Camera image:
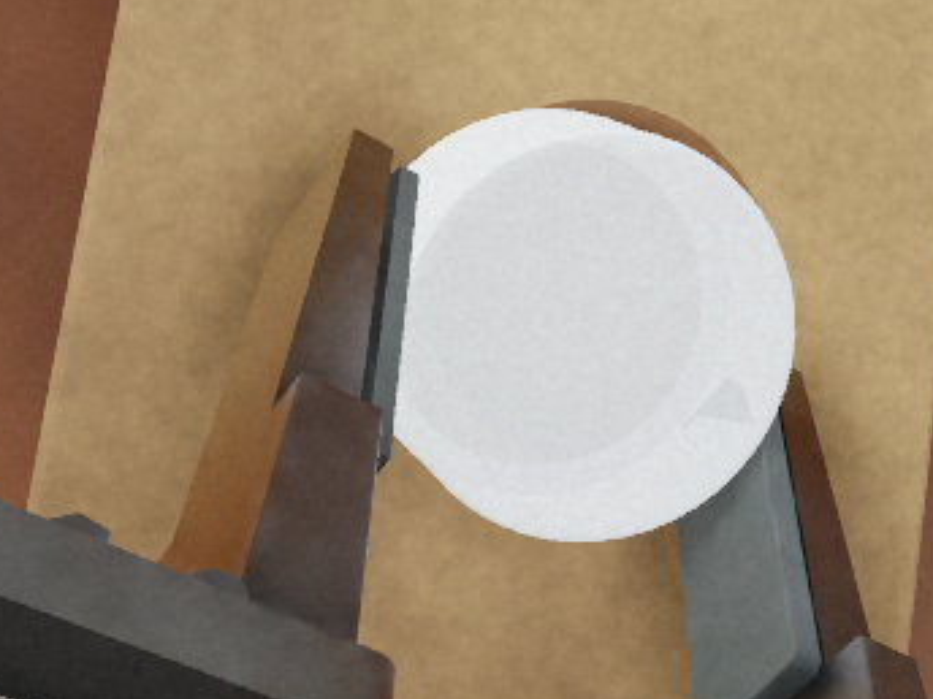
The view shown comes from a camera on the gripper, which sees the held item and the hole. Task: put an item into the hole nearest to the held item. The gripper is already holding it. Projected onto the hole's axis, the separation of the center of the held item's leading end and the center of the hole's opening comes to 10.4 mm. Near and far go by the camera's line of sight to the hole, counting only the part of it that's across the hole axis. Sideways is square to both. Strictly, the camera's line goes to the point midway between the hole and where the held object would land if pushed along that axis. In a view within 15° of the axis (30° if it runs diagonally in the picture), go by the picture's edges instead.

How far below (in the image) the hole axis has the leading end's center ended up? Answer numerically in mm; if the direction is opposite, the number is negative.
0.1
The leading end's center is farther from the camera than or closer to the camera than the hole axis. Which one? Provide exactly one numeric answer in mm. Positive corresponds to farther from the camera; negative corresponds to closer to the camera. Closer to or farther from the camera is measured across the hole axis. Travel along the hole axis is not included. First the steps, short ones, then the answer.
Leading end at (547, 305), hole at (606, 281)
Gap along the axis ≈ 10.4 mm
Pushed straight in, it lands at (522, 314)
Its miss has a component of 90.1 px closer to the camera
Scale that way ≈ 8.8 px/mm
Offset = 90.1 / 8.8 = 10.2 mm
Answer: -10.2
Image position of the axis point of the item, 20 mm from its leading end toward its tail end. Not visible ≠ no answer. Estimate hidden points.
(606, 342)
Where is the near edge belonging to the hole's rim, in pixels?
(434, 348)
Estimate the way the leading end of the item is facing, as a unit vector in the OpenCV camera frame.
[-0.40, -0.18, 0.90]
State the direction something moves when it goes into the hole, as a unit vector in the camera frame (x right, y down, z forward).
[-0.38, 0.09, 0.92]
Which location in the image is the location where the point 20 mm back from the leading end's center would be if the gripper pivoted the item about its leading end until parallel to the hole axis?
(602, 284)
